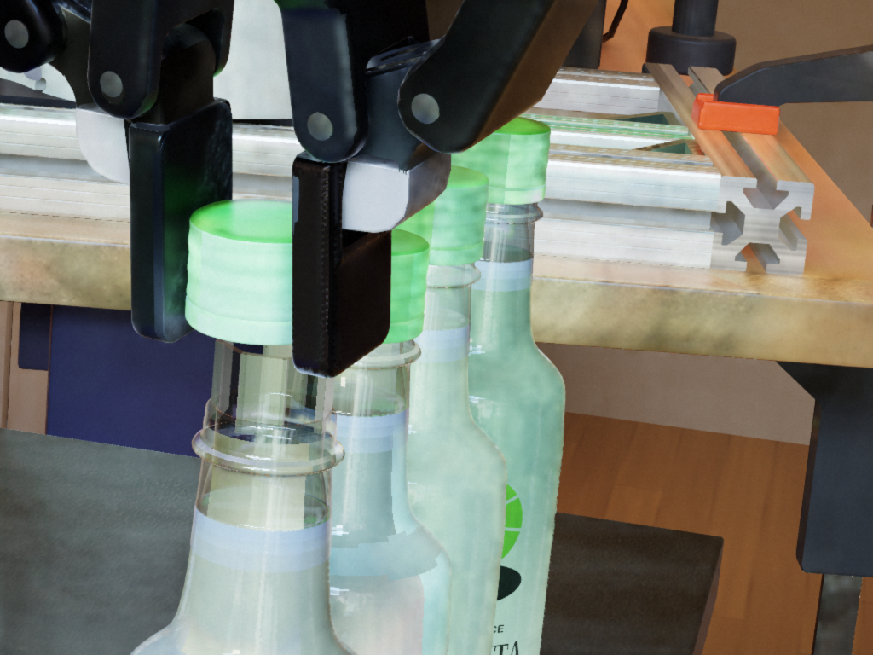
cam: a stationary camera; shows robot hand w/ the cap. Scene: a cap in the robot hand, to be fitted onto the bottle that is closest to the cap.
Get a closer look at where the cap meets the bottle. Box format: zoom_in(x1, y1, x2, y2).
zoom_in(80, 150, 390, 460)
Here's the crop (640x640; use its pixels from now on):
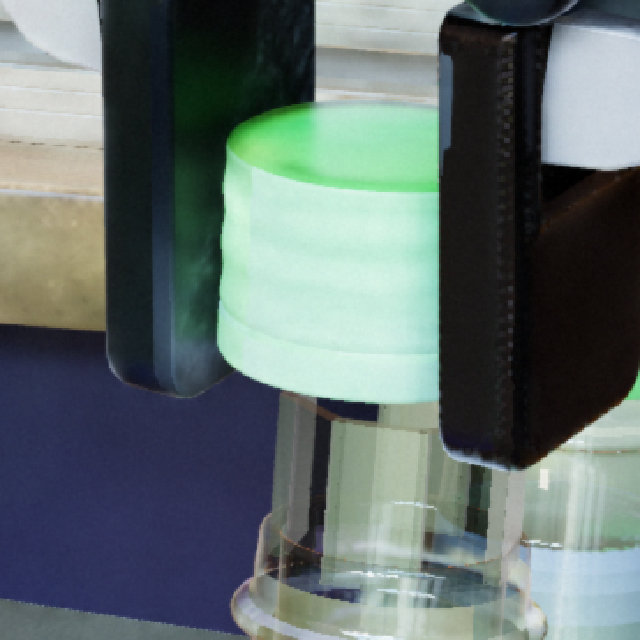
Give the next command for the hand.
Tilt the cap's tail end 4° further from the camera, pivoting on its lower end. Move the cap 2.7 mm to the right and 1.3 mm nearer to the camera. Then slide it straight on.
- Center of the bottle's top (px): [406, 398]
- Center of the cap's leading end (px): [377, 351]
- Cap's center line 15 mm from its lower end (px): [385, 173]
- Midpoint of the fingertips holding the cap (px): [378, 384]
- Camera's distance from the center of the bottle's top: 42.4 cm
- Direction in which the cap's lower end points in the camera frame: [-0.06, 0.95, 0.32]
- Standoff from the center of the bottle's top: 3.3 mm
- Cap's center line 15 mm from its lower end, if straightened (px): [391, 171]
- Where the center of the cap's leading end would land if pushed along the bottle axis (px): [373, 391]
